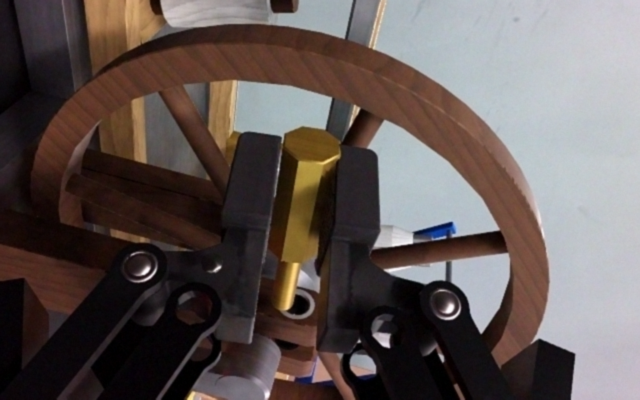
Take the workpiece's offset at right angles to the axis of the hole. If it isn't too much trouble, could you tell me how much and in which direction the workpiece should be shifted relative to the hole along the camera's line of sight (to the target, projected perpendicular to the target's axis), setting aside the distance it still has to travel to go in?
3 mm away from the camera
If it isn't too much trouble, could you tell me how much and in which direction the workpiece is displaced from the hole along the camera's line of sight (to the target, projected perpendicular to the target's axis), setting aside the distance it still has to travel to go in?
3 mm toward the camera
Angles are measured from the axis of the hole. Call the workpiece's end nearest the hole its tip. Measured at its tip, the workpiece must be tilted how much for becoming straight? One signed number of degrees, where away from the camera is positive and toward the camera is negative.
-2°
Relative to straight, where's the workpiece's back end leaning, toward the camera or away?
It's leaning toward the camera.
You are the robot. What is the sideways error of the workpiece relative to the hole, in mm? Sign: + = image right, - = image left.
-3 mm
